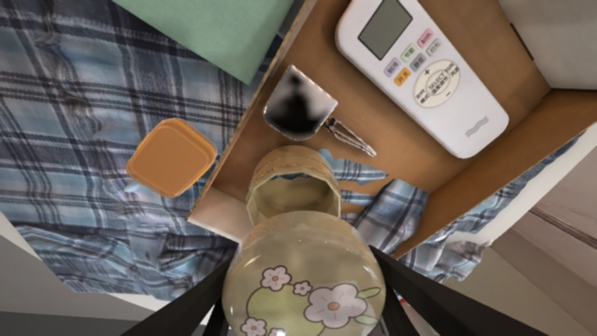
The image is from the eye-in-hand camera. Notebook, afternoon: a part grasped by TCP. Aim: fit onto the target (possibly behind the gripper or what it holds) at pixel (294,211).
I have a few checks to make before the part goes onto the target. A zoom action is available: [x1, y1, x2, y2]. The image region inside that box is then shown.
[190, 106, 420, 336]
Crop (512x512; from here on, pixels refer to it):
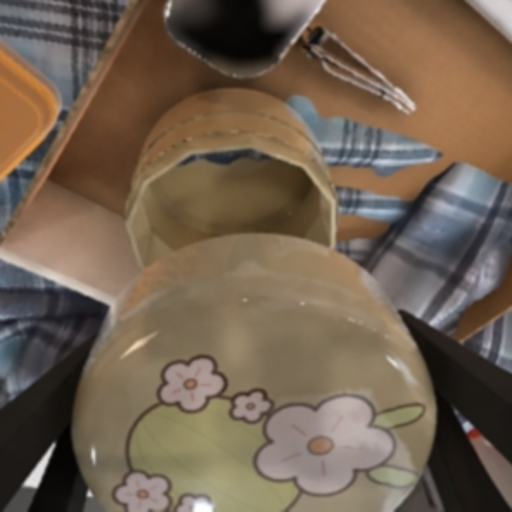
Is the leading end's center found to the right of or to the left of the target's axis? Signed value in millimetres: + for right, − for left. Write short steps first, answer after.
Leading end at (251, 370), target at (233, 236)
Gap along the axis ≈ 41.0 mm
Pushed straight on, it lands at (243, 248)
Its miss has a component of 9.3 px right
Scale that way ≈ 3.04 px/mm
Offset = 9.3 / 3.04 = 3.1 mm
So: +3.1
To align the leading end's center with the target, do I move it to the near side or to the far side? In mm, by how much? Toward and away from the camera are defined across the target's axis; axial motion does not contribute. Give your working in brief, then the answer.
Leading end at (251, 370), target at (233, 236)
Gap along the axis ≈ 41.0 mm
Pushed straight on, it lands at (243, 248)
Its miss has a component of 12.5 px to the far side
Scale that way ≈ 2.28 px/mm
Offset = 12.5 / 2.28 = 5.5 mm
So: near side, 5.5 mm
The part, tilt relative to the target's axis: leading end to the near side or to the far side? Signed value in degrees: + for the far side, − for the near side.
+12
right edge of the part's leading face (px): (405, 361)
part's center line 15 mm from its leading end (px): (255, 432)
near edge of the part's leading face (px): (245, 233)
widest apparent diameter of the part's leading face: 311 px
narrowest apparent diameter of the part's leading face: 246 px
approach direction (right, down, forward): [-0.04, -0.48, 0.88]
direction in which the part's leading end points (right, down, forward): [-0.03, -0.29, 0.96]
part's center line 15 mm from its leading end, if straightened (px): (256, 442)
